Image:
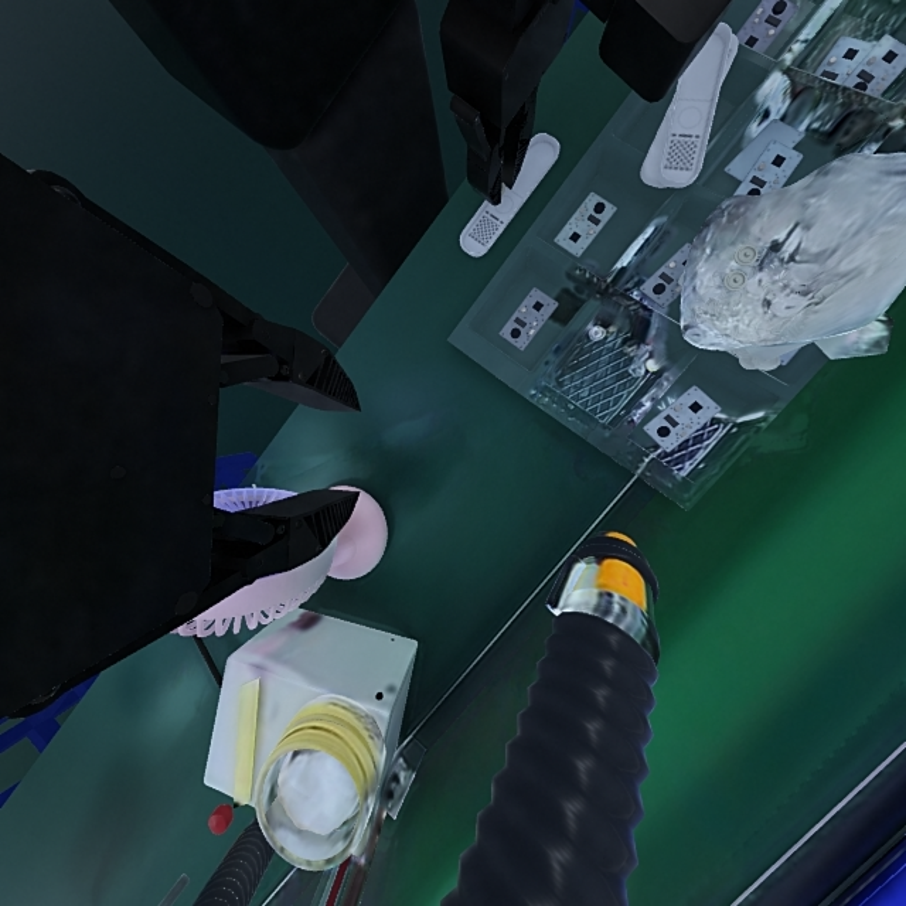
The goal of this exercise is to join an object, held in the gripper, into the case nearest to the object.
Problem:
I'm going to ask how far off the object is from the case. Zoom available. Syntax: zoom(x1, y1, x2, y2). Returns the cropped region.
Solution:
zoom(370, 80, 580, 290)
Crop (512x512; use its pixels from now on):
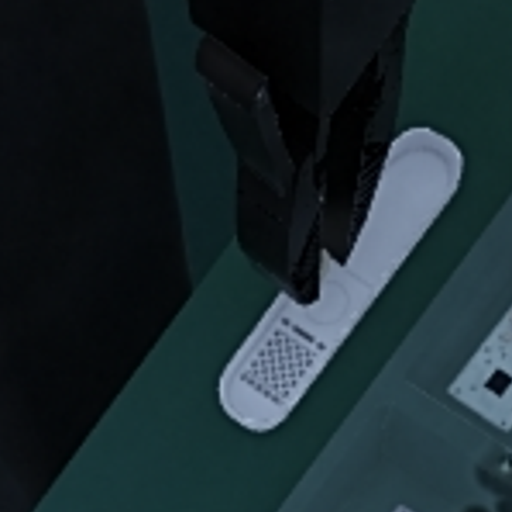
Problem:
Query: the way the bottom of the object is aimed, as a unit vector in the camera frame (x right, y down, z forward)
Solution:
[0.14, -0.02, 0.99]
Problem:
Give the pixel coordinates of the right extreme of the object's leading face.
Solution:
(330, 264)
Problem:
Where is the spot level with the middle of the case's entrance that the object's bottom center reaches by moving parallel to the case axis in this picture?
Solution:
(310, 267)
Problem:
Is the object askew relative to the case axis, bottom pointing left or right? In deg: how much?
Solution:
1° right
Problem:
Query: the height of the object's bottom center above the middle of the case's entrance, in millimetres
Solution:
0.6
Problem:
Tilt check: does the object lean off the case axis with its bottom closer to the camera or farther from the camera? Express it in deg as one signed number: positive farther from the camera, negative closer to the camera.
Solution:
+1
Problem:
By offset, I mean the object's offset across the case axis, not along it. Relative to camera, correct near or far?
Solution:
Near
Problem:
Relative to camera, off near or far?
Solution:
Far
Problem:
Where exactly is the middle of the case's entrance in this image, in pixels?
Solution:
(338, 278)
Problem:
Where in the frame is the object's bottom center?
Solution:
(310, 266)
